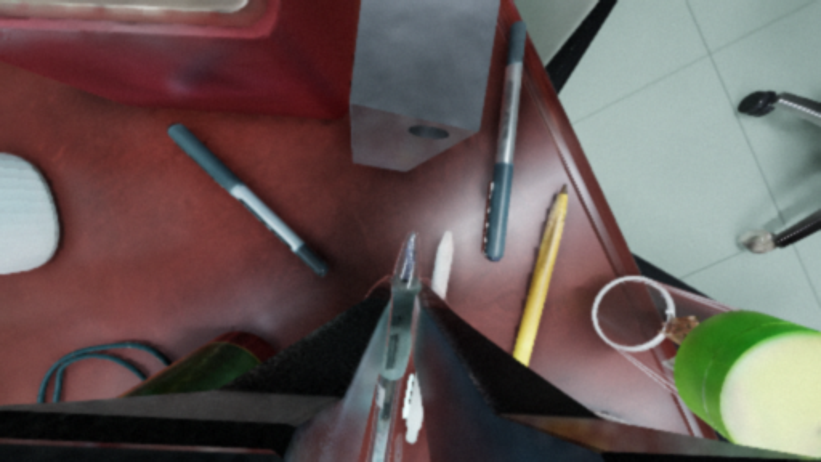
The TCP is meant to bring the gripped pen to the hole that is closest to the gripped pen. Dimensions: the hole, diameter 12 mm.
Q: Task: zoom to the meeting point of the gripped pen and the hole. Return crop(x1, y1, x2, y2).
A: crop(250, 100, 550, 400)
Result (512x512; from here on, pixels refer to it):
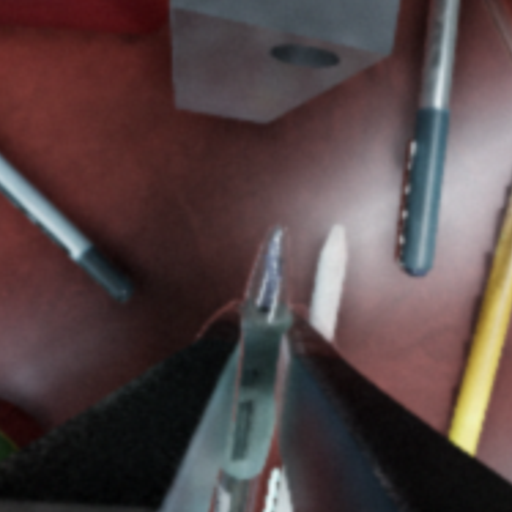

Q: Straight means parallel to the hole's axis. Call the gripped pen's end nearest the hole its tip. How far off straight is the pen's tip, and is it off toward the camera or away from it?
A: 16°, toward the camera

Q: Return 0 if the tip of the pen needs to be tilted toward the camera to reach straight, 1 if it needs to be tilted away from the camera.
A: 1
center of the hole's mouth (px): [304, 56]
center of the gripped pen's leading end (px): [278, 226]
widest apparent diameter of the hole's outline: 71 px
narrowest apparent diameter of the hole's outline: 21 px
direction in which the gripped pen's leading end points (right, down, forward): [0.14, -0.93, -0.35]
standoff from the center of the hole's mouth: 29.2 mm
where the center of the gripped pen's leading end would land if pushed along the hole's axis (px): [302, 56]
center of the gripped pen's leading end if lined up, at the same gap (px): [280, 226]
